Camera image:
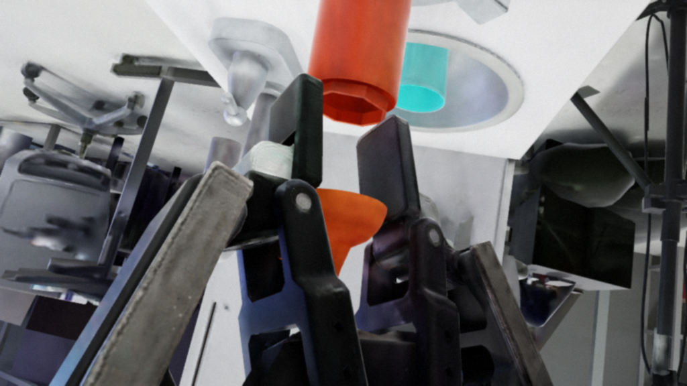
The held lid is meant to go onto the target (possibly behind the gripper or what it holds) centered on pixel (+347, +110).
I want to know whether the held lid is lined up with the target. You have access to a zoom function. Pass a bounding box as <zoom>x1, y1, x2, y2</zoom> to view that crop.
<zoom>260, 20, 530, 290</zoom>
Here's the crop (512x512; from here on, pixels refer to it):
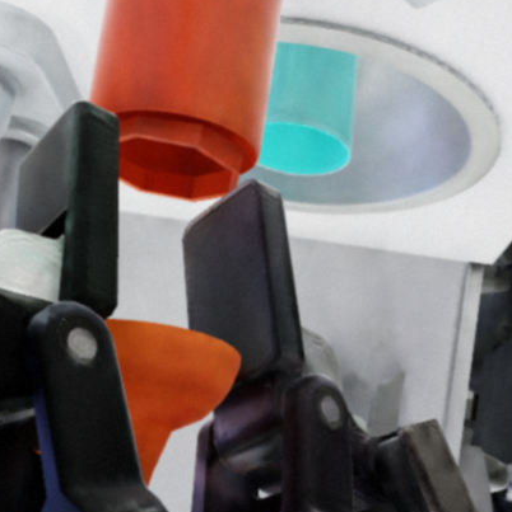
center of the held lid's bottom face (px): (135, 348)
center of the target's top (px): (166, 170)
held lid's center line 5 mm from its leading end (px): (131, 377)
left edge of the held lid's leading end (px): (29, 335)
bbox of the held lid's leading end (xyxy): [29, 313, 240, 377]
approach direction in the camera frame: [0.20, -0.96, 0.20]
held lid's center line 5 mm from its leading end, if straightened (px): (128, 378)
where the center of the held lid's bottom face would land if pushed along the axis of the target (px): (179, 145)
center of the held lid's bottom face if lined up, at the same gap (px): (124, 358)

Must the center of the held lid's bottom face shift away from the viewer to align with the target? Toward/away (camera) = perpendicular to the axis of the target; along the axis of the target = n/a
yes

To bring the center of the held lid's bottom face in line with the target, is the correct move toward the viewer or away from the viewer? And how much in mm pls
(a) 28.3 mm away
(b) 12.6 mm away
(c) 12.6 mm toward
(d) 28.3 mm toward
b

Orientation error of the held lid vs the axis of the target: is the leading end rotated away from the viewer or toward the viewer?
away

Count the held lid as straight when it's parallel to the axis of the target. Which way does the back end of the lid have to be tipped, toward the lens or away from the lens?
Away from the lens

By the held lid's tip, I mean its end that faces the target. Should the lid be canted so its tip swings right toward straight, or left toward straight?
Right

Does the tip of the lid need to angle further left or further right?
Further right
